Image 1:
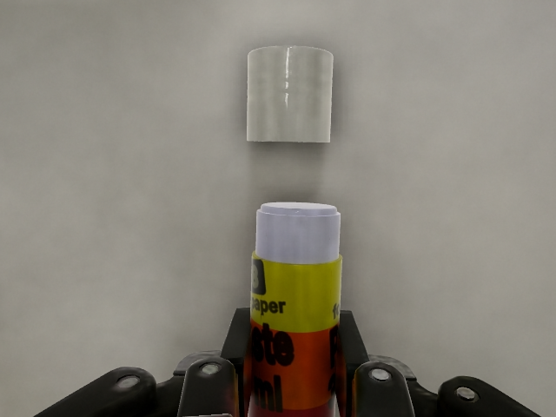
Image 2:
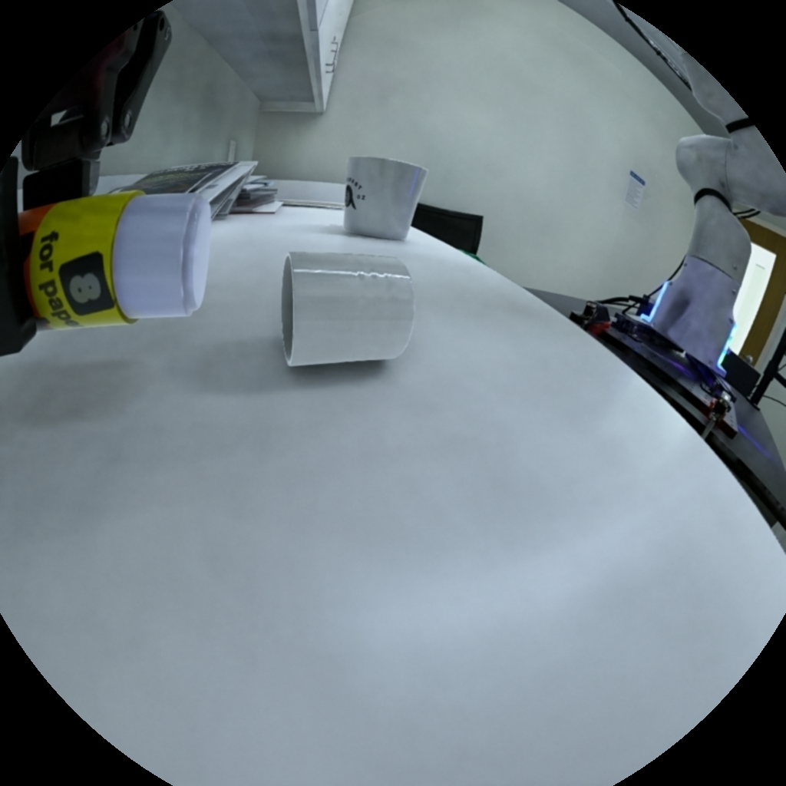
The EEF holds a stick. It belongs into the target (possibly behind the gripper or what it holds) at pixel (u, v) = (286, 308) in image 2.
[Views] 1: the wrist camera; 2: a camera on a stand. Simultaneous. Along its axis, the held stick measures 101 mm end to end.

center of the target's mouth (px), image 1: (288, 141)
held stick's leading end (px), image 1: (298, 205)
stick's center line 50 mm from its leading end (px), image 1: (293, 354)
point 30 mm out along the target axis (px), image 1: (286, 225)
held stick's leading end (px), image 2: (202, 254)
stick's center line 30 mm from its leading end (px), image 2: (84, 262)
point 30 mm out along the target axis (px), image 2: (170, 318)
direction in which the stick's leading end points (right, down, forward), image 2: [0.89, -0.03, 0.46]
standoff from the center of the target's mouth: 20.0 mm
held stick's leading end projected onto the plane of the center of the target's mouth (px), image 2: (291, 250)
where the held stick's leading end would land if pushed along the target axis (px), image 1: (300, 142)

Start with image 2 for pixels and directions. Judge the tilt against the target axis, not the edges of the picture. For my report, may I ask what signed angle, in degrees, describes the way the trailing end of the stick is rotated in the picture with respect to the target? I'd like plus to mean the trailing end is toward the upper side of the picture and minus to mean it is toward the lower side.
+4°

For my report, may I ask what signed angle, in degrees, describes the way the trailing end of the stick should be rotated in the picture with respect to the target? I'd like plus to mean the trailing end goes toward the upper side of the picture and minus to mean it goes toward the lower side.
-4°

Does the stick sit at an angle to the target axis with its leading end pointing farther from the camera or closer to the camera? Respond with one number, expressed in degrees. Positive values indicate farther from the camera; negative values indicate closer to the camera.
1

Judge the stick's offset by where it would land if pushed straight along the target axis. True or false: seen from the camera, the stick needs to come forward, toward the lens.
False

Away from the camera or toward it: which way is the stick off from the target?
toward
